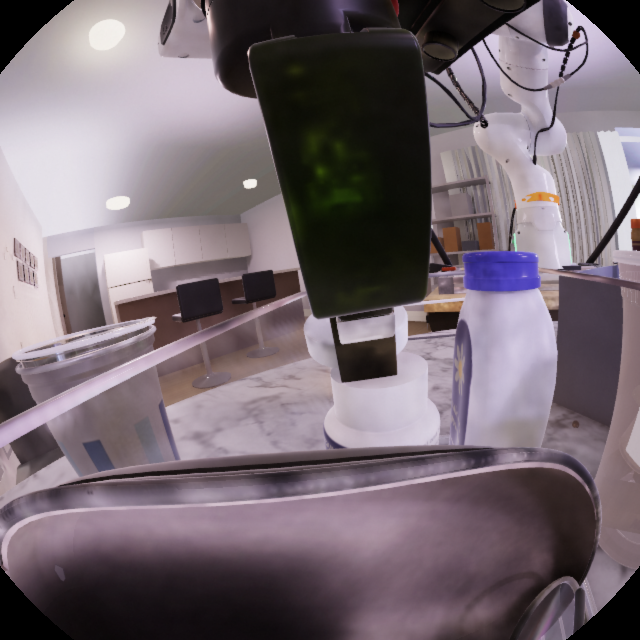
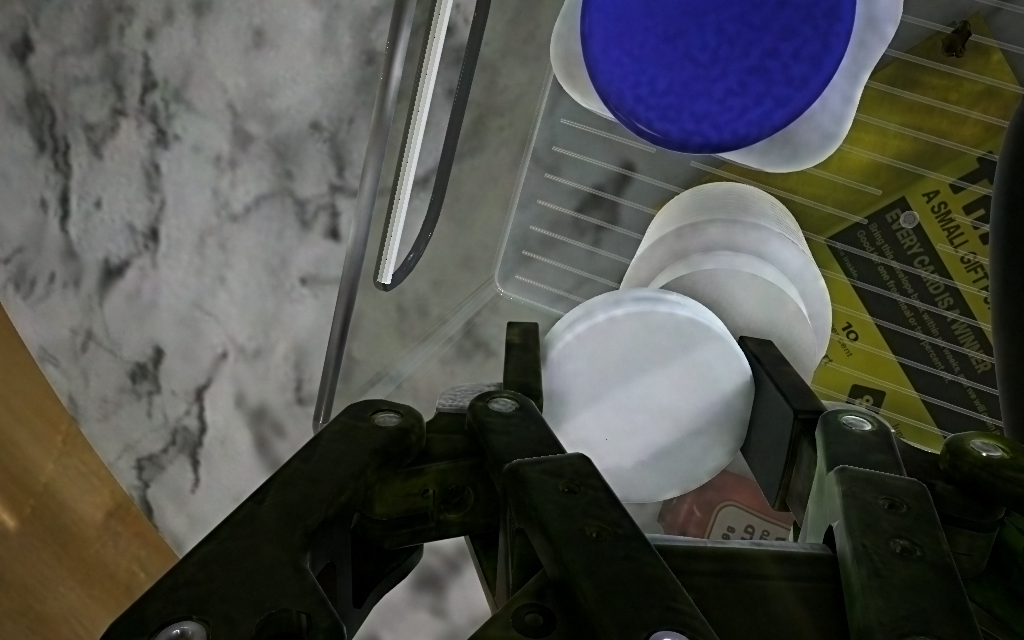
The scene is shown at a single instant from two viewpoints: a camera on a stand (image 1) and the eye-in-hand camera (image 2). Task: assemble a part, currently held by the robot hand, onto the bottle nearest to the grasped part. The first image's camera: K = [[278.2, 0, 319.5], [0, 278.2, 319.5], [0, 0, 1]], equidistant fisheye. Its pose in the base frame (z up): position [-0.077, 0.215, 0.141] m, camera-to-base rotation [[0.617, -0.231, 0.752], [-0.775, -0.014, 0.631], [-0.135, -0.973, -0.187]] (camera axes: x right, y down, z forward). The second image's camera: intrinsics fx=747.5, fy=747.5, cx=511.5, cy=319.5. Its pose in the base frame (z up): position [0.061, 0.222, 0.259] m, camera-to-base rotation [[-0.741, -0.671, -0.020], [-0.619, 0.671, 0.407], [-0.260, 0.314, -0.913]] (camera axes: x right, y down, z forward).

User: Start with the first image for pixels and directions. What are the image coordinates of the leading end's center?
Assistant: [357, 338]
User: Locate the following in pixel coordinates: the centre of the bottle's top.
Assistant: [378, 366]
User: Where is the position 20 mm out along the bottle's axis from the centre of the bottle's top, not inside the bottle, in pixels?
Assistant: [374, 319]
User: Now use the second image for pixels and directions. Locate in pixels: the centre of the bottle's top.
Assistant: [718, 356]
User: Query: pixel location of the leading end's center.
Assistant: [634, 386]
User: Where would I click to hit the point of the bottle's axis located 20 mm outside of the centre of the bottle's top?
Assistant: [717, 392]
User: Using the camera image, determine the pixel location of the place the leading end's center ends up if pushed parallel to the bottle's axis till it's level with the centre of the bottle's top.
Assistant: [638, 371]
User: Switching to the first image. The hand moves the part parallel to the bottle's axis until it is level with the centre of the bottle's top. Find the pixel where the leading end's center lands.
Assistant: [359, 356]
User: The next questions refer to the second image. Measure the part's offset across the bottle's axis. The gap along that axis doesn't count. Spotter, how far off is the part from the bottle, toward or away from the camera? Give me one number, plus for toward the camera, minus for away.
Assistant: -6.7 mm
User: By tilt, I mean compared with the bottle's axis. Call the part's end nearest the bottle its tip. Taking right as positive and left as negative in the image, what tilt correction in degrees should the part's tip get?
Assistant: 15°
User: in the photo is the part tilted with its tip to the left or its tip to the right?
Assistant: left
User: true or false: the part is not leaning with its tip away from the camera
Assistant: true
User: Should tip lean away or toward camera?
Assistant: away
